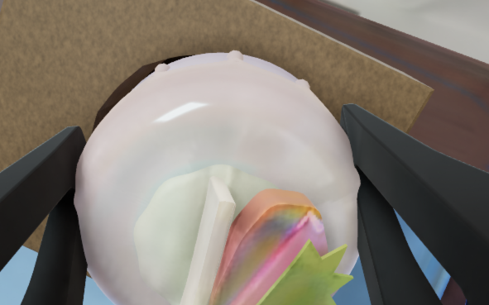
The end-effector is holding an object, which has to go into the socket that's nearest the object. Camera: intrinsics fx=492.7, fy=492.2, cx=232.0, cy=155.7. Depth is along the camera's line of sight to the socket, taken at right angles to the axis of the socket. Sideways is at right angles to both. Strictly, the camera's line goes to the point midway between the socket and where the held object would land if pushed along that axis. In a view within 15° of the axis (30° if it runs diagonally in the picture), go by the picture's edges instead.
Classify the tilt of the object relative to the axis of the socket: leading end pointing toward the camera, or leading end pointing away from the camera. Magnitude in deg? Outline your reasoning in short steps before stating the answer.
Leading end at (221, 171)
50 mm back along its center line: (217, 272)
If it were straight, that would be at (183, 254)
The difference has a component of 1.0 px away from the camera
At about 4.76 px/mm, that's 1.0 / 4.76 = 0.2 mm
Its rear end leans asin(0.2 / 50) = 0° that way
=> 0°
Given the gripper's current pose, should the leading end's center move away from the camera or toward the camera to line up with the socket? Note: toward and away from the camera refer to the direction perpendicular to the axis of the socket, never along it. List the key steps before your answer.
Leading end at (221, 171), socket at (199, 172)
Gap along the axis ≈ 4.9 mm
Pushed straight in, it lands at (223, 166)
Its miss has a component of 17.3 px toward the camera
Scale that way ≈ 3.21 px/mm
Offset = 17.3 / 3.21 = 5.4 mm
=> Away
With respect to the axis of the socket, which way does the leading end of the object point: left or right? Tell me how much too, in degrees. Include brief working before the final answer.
Leading end at (221, 171)
50 mm back along its center line: (217, 272)
If it were straight, that would be at (183, 254)
The difference has a component of 38.9 px right
At about 5.37 px/mm, that's 38.9 / 5.37 = 7.2 mm
Its rear end leans asin(7.2 / 50) = 8° that way, so its leading end points left
=> Left, 8°
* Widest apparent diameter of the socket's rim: 236 px
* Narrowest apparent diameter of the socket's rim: 217 px
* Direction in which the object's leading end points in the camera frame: [-0.01, -0.35, 0.94]
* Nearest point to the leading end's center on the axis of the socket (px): (196, 178)
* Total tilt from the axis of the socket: 8°
